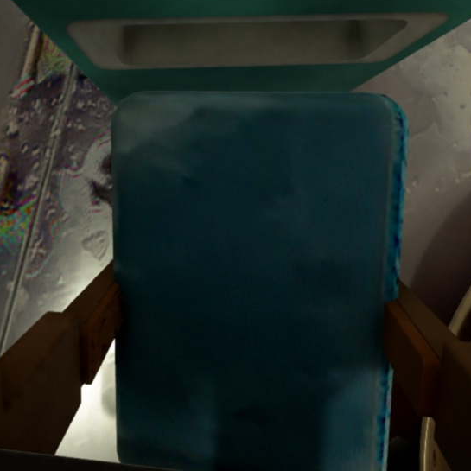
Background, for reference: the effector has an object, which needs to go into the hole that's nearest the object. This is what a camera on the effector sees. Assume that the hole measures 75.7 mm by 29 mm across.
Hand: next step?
Swing the object's rear end 4.4 degrees right and 12.6 degrees closer to the camera, pivoting on its leading end. Roll it 7.7 degrees clockwise, as seen from its rear end. Then slide it straight in.

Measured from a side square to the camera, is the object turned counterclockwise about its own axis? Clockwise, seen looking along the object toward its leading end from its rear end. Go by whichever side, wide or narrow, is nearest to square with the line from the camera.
no
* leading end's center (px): (252, 92)
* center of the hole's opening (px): (250, 45)
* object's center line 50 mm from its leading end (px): (249, 269)
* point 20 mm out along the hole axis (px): (254, 116)
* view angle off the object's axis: 88.4 degrees
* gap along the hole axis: 13.4 mm
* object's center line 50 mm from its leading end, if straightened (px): (263, 284)
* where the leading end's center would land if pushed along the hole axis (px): (250, 44)
